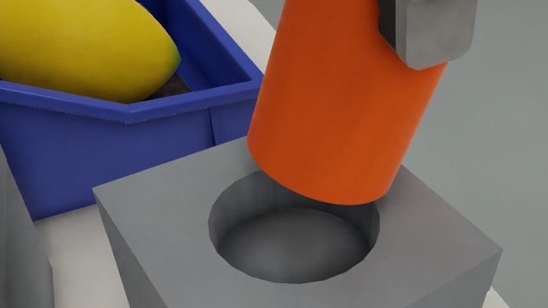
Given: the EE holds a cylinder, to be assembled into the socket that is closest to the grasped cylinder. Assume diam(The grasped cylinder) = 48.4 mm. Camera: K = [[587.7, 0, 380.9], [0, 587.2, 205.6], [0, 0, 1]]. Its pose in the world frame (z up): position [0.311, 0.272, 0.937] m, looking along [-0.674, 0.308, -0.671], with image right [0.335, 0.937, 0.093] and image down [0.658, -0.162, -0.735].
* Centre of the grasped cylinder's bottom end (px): (320, 158)
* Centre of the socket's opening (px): (295, 218)
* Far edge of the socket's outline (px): (297, 165)
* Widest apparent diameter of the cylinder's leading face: 152 px
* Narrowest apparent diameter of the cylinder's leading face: 76 px
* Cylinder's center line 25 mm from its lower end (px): (345, 90)
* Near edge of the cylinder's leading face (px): (323, 203)
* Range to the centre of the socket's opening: 18.4 cm
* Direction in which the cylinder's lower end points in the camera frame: [-0.36, 0.76, 0.54]
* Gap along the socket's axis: 9.7 mm
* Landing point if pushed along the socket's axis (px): (320, 181)
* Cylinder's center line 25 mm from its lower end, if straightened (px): (322, 91)

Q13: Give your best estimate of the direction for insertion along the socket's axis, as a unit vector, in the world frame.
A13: [0.00, 0.00, -1.00]

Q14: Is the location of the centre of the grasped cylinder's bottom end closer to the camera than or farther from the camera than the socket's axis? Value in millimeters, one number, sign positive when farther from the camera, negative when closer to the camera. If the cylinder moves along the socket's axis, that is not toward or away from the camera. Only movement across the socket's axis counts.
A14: 18.1

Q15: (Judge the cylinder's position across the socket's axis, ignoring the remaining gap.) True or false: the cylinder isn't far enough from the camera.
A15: False

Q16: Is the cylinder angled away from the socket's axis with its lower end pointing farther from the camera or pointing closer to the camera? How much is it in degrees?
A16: 6° closer

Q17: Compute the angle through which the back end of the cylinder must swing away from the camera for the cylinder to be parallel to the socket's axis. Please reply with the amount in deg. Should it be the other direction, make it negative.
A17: -6

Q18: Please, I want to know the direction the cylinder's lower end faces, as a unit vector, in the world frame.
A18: [0.02, -0.29, -0.96]

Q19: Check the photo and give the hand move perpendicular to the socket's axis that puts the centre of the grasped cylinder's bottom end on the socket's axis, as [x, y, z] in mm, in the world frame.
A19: [15.6, -12.0, 0.0]

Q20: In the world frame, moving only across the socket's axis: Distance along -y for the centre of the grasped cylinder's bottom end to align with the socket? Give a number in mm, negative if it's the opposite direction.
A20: 12.0

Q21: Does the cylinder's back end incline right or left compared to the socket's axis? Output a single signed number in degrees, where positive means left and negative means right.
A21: -16

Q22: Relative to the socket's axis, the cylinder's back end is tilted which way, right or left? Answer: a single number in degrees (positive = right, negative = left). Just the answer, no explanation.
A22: 16

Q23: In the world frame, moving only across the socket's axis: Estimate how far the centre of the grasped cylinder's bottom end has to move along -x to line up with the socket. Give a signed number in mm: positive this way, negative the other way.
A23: -15.6
